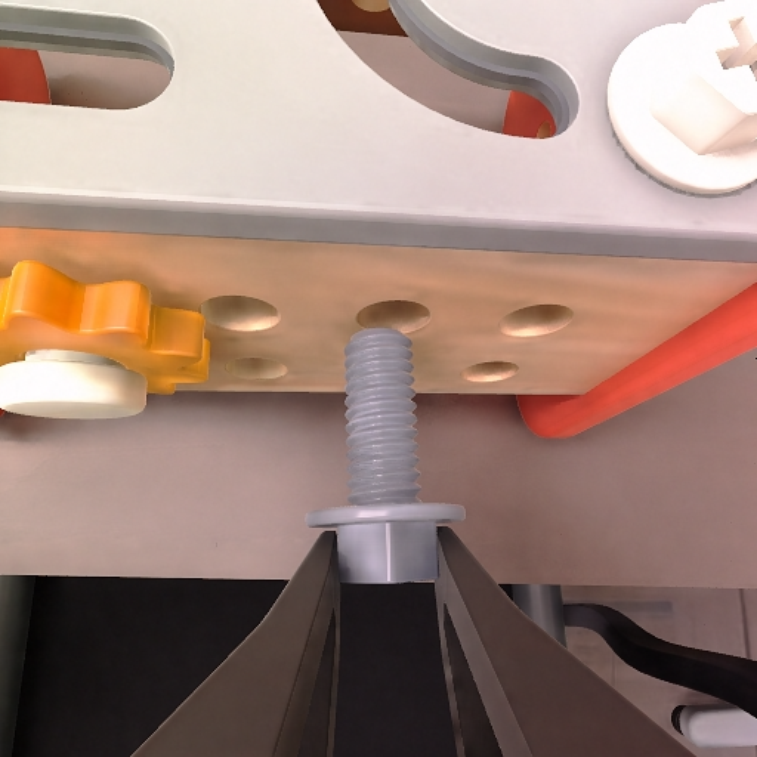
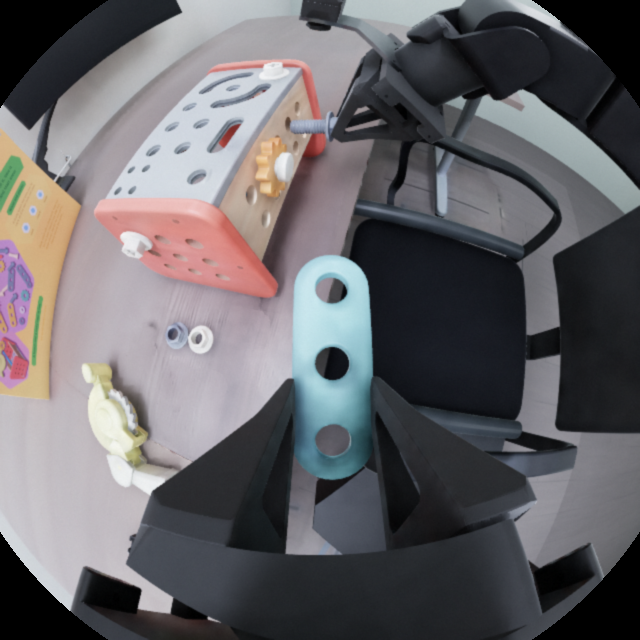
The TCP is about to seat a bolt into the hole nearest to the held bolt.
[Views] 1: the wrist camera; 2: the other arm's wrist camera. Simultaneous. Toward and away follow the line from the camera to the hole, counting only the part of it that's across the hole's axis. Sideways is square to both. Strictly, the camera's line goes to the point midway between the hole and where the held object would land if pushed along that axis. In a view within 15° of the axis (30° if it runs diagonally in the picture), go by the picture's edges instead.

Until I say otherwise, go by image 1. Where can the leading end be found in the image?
[379, 338]

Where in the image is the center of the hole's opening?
[393, 318]

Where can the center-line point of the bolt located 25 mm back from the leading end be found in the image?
[384, 445]

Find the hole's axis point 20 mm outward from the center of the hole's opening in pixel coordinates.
[397, 399]

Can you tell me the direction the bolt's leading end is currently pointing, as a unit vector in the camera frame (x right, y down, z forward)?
[-0.04, -0.95, 0.31]

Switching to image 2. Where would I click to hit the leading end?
[292, 126]

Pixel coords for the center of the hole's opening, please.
[288, 124]

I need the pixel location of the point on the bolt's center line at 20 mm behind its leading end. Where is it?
[310, 126]

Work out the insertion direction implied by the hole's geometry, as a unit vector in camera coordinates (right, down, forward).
[-0.96, -0.17, 0.23]

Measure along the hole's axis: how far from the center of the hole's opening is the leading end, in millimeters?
4.8 mm

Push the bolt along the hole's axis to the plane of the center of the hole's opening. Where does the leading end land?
[287, 126]

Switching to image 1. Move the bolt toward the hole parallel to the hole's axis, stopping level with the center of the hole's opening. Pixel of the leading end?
[379, 320]

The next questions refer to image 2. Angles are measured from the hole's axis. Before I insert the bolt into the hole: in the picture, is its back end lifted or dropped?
Dropped

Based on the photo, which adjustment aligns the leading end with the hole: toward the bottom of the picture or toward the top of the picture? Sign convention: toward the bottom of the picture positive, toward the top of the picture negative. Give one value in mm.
-2.7

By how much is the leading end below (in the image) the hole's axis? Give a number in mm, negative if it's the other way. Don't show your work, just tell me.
2.7

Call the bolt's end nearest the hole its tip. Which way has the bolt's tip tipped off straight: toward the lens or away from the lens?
Toward the lens, by 1.9°.

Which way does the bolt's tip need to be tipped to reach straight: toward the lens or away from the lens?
Away from the lens, by 1.9°.
